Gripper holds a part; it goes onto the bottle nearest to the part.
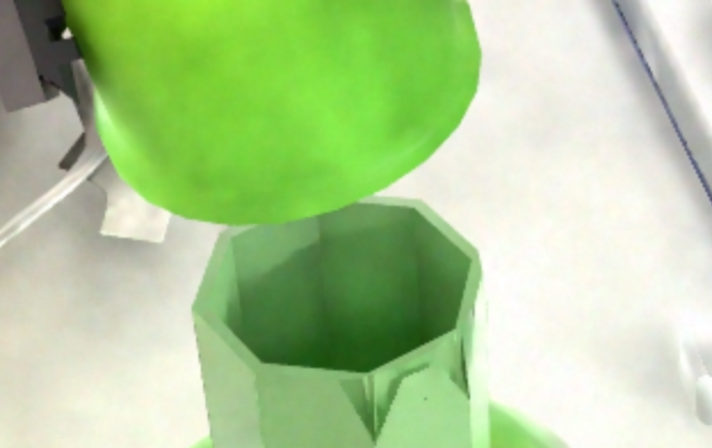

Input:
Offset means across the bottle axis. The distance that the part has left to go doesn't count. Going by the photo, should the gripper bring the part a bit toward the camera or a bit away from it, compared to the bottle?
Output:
A bit away from the camera, 0.7 mm.
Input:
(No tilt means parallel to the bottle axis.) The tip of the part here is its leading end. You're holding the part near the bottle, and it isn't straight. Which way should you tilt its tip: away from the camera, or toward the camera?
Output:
toward
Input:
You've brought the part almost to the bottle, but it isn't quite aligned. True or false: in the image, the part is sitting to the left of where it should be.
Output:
True
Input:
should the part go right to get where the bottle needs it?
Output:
yes
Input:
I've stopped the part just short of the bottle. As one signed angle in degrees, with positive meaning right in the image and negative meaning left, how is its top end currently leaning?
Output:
-8°
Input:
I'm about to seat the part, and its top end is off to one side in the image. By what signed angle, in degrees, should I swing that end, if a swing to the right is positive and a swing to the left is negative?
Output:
8°
